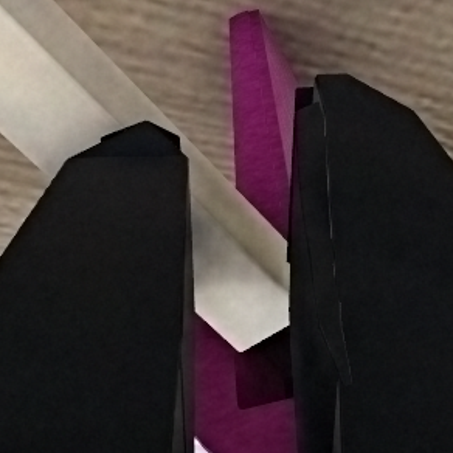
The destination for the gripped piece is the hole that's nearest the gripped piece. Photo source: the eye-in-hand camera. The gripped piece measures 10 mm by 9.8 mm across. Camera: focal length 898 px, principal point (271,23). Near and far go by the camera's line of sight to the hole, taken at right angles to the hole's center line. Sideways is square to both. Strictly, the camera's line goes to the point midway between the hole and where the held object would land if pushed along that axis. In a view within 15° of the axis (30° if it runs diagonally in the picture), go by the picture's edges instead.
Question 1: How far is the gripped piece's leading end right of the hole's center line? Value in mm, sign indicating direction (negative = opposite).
+2.9

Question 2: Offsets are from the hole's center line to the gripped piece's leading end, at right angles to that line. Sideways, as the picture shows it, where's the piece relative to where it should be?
Too far right

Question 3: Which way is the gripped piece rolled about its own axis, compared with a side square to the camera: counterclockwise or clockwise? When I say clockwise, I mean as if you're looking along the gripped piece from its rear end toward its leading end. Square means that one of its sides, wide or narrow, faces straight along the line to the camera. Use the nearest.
clockwise

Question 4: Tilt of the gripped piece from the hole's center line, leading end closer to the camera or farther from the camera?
closer

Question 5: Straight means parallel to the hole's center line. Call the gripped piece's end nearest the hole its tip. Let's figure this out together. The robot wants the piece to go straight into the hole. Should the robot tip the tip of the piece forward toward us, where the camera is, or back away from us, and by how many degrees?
Back away from us, 22 degrees.

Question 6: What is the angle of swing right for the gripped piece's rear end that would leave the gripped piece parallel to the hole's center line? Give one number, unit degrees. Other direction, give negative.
+6

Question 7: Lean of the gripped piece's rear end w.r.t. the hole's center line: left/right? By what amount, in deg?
left, 6°

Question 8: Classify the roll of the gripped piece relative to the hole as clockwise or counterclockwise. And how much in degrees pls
counterclockwise, 6°

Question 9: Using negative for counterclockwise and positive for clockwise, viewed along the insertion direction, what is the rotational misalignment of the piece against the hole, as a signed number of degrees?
-6°

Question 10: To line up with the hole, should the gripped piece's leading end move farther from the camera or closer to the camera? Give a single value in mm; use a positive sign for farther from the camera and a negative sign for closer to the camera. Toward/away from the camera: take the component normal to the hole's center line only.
-0.4
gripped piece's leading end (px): (272,303)
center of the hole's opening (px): (279,351)
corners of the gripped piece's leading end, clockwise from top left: (238,292), (302,254), (309,315), (239,355)
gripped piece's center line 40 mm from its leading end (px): (34,71)
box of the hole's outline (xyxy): [231, 294, 332, 411]
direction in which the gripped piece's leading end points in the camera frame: [0.59, 0.70, 0.39]
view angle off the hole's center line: 30°
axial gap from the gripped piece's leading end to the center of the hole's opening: 8.4 mm
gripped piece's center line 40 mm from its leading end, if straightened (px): (116,102)
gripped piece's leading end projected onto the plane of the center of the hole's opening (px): (295,333)
